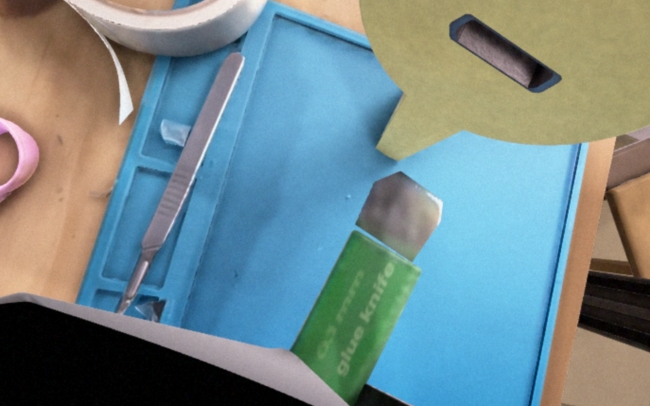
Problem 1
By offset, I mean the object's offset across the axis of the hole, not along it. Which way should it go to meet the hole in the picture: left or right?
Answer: Right
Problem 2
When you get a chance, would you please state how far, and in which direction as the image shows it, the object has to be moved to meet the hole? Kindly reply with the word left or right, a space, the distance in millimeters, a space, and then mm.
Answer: right 4.6 mm
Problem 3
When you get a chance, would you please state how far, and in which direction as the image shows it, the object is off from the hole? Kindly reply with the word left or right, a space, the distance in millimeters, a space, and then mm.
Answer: left 4.6 mm
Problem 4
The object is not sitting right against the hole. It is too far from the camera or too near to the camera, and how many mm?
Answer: Too far from the camera, by 9.5 mm.
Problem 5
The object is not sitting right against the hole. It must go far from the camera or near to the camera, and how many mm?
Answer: Near to the camera, by 9.5 mm.
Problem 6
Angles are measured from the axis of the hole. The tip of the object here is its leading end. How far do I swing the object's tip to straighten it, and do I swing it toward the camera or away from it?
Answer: 8°, away from the camera
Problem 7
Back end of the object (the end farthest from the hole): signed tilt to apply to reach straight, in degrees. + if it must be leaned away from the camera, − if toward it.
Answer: -8°
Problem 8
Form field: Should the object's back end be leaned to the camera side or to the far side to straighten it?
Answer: The back end should be leaned 8° to the camera side.
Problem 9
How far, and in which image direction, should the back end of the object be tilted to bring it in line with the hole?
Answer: 2° to the right
